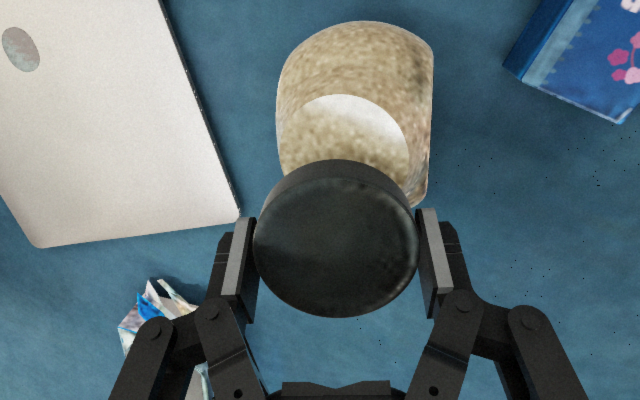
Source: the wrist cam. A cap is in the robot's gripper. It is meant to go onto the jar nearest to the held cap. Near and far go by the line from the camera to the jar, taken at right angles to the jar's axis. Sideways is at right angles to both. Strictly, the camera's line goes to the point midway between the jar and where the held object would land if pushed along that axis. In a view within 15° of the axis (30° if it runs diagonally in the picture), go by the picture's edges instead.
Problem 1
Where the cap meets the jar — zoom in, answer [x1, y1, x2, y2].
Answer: [130, 0, 520, 390]
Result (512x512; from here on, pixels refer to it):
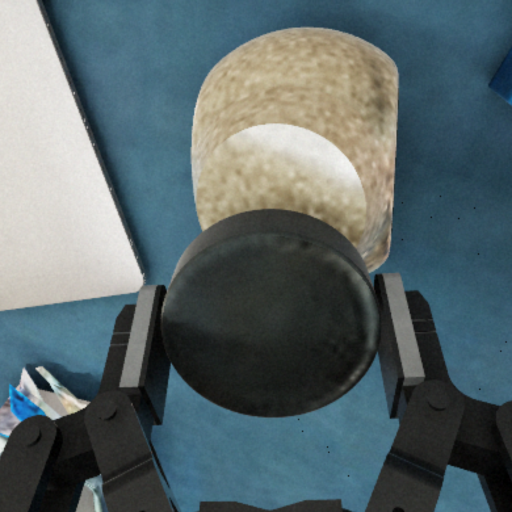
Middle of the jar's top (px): [277, 210]
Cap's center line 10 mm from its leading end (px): [270, 319]
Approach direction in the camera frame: [0.24, -0.44, 0.86]
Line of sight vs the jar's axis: 24 degrees
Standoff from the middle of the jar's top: 7.5 mm
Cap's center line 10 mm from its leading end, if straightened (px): [264, 318]
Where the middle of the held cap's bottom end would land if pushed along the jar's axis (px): [275, 291]
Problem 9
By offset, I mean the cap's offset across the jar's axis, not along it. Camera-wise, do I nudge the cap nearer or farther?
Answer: nearer
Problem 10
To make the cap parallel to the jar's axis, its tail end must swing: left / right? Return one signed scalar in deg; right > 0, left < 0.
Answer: -10
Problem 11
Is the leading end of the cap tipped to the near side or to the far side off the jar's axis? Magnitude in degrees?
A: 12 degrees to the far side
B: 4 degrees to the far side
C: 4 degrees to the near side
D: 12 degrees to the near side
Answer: B
